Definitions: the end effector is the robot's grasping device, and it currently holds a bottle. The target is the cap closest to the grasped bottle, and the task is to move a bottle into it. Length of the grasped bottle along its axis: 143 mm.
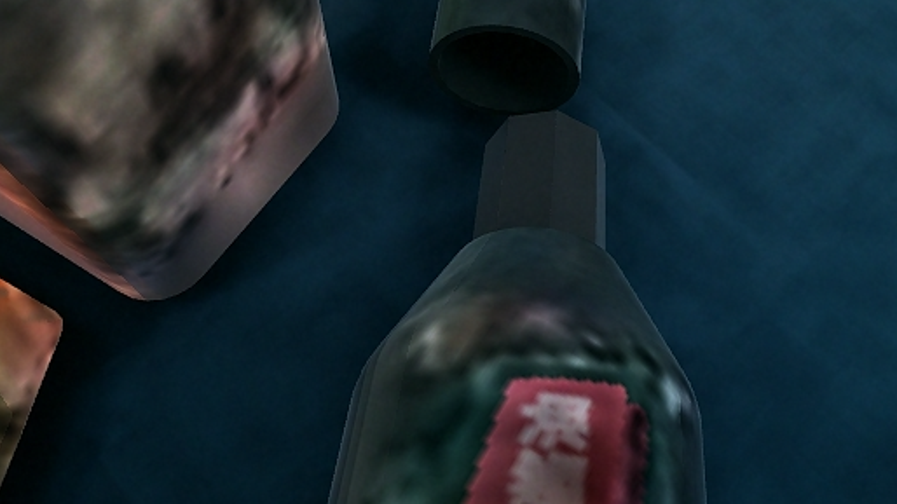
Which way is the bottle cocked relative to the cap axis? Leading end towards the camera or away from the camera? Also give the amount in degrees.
Away, 13°
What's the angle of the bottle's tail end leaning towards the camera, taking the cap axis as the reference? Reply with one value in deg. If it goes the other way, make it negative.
+13
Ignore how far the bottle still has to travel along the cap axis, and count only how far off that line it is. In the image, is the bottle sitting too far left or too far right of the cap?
Right
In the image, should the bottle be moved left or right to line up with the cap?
Left
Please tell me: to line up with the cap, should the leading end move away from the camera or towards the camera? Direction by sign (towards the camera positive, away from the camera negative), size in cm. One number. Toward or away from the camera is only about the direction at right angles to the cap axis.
+1.00
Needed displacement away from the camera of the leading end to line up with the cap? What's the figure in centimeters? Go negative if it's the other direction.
-1.00
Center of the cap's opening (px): (503, 73)
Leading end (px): (545, 153)
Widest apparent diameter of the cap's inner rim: 132 px
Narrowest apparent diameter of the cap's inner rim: 77 px
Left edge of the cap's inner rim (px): (437, 65)
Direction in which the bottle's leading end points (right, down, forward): [0.07, -0.75, 0.66]
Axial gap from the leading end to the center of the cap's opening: 0.95 cm
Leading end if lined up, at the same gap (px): (497, 118)
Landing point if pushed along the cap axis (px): (550, 110)
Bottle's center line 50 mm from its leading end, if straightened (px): (518, 425)
